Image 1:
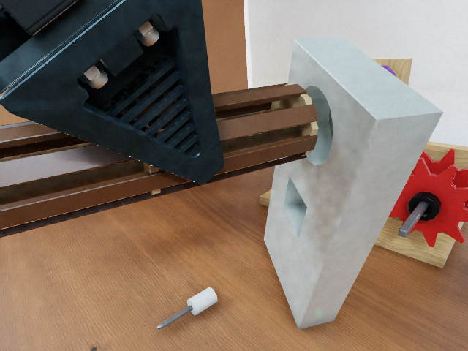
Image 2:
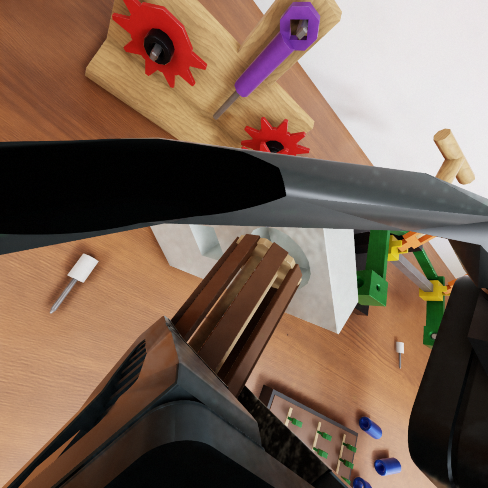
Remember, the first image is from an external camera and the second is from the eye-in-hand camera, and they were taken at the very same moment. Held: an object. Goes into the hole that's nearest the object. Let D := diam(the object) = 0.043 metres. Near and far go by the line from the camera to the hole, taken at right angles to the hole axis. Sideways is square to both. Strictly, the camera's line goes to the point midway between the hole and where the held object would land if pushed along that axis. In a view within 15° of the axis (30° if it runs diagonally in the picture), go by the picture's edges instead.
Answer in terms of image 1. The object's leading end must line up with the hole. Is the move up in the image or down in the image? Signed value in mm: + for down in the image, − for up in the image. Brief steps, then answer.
Leading end at [293, 121], hole at [312, 126]
Gap along the axis ≈ 9.6 mm
Pushed straight in, it lands at [309, 120]
Its miss has a component of 6.4 px up in the image
Scale that way ≈ 1.76 px/mm
Offset = 6.4 / 1.76 = 3.6 mm
Final answer: 3.6
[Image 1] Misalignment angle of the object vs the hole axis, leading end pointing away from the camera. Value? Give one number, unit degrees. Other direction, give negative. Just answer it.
12
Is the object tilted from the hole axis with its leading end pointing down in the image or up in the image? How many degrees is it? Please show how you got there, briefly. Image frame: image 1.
Leading end at [293, 121]
50 mm back along its center line: [213, 138]
If it were straight, that would be at [207, 131]
The difference has a component of 7.4 px down in the image
At about 1.92 px/mm, that's 7.4 / 1.92 = 3.9 mm
Its tail end leans asin(3.9 / 50) = 4° that way, so its leading end points up in the image
Final answer: Up, 4°
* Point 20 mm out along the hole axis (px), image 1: [279, 130]
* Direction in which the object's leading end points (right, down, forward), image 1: [0.89, -0.23, 0.39]
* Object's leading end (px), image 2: [266, 262]
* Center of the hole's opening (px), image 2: [276, 259]
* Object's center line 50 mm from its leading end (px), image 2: [214, 339]
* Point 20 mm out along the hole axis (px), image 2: [256, 279]
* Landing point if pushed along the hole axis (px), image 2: [276, 252]
